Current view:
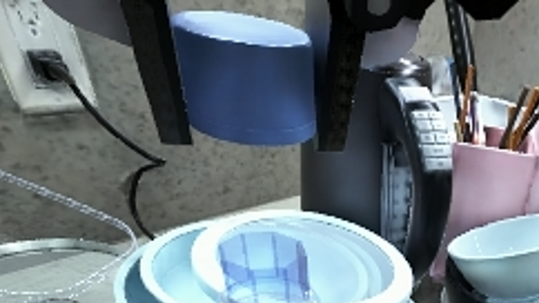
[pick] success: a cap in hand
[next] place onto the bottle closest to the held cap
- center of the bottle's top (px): (262, 250)
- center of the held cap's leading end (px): (253, 122)
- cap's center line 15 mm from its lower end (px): (246, 47)
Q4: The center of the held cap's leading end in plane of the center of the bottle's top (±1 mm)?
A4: no
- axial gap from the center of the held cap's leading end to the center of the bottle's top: 31.2 mm
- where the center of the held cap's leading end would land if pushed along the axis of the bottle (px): (267, 243)
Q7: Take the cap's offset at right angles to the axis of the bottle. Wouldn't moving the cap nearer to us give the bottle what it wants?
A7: Yes
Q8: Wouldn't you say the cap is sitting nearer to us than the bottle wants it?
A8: No
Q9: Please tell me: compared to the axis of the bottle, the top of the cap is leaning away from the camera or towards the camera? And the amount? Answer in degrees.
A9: towards, 3°
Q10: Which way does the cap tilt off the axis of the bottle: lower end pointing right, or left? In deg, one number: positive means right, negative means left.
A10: -1
